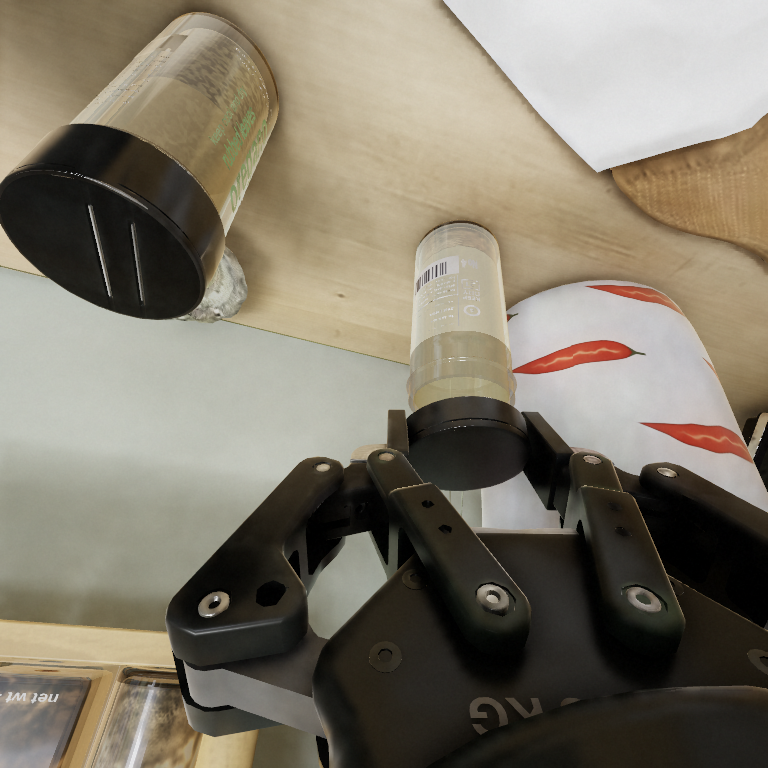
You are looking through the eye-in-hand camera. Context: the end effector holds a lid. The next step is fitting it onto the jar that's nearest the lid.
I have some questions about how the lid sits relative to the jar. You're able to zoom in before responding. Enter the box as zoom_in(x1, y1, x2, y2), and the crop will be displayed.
zoom_in(350, 320, 570, 540)
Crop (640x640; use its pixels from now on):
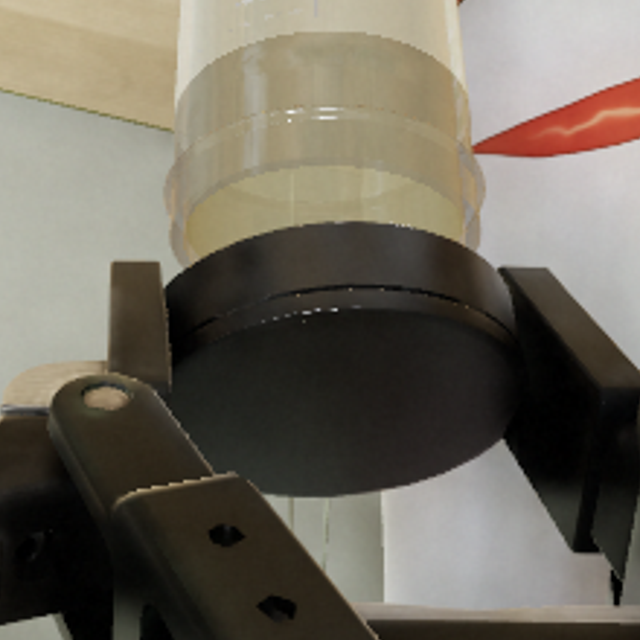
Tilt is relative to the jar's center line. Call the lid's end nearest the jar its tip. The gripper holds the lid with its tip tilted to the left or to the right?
The tip is tilted to the left.
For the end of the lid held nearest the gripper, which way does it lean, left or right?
right
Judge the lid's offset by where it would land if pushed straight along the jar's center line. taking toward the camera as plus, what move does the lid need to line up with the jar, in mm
-3.4 mm
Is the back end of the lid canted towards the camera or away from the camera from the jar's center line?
Towards
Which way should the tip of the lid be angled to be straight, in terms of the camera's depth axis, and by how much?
Toward the camera, 7°
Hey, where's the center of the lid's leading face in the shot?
(323, 333)
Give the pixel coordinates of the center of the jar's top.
(321, 243)
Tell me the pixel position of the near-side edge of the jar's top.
(319, 156)
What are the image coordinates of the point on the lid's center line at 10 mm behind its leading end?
(331, 396)
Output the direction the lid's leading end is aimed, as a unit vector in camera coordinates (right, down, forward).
[0.01, -0.76, 0.65]
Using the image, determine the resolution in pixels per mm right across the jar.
6.8
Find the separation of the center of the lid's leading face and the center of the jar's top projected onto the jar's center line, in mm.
16.4 mm
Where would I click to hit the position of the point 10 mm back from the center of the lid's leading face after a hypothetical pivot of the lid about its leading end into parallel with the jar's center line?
(324, 400)
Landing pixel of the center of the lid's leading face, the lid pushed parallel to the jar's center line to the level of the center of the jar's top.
(320, 232)
